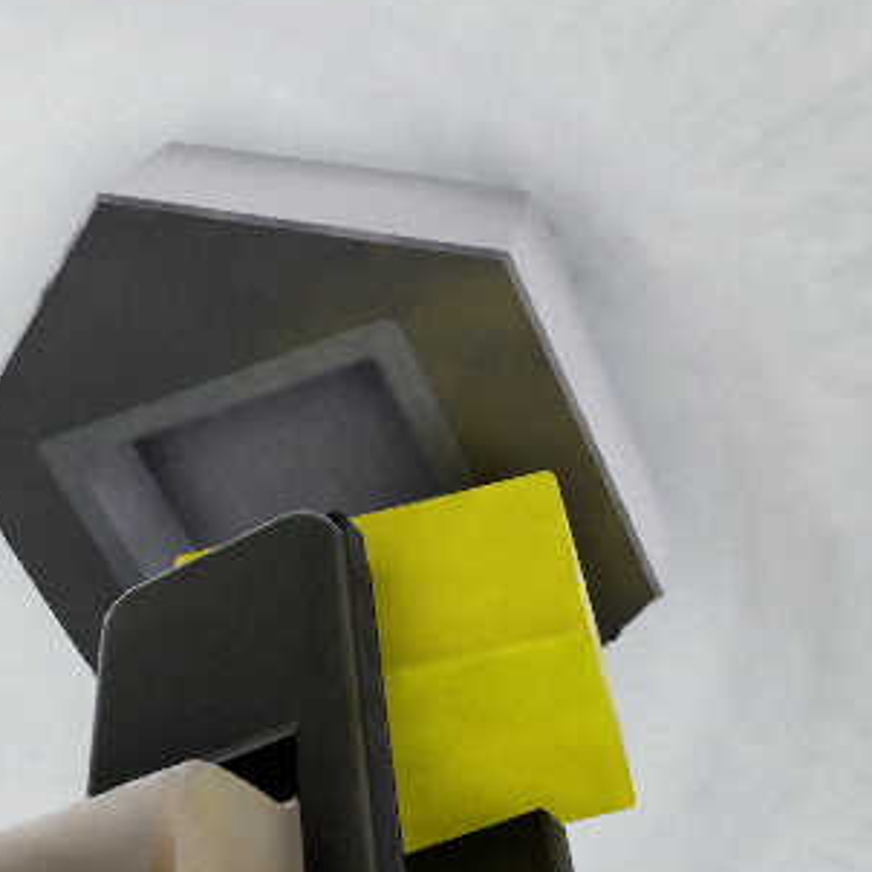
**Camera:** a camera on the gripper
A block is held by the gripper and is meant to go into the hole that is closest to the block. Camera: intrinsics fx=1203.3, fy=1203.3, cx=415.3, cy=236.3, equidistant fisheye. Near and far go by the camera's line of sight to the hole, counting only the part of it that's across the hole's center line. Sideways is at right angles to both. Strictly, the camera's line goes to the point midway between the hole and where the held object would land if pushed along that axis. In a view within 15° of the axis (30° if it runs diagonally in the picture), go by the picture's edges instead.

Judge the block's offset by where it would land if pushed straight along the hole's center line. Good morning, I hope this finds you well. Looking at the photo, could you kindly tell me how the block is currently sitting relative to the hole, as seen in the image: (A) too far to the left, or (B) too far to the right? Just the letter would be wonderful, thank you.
B
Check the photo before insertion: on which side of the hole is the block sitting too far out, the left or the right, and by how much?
The right, 13.0 mm
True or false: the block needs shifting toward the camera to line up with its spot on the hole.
False
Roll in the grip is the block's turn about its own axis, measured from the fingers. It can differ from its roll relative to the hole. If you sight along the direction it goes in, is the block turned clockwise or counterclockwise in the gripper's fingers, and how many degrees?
Clockwise, 14.8 degrees
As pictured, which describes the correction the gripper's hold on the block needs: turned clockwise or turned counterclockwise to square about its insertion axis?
It needs to be turned counterclockwise.
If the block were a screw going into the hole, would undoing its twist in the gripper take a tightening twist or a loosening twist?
It would take a loosening twist of 14.8 degrees.
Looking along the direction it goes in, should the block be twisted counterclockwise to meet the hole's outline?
Yes.
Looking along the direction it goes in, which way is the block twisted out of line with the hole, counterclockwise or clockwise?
It's twisted 11.0° clockwise out of line.
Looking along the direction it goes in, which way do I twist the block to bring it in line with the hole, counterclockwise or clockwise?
Twist it 11.0° counterclockwise.
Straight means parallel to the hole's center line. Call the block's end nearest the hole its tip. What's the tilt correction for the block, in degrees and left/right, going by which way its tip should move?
17.7° right
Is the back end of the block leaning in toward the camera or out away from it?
away
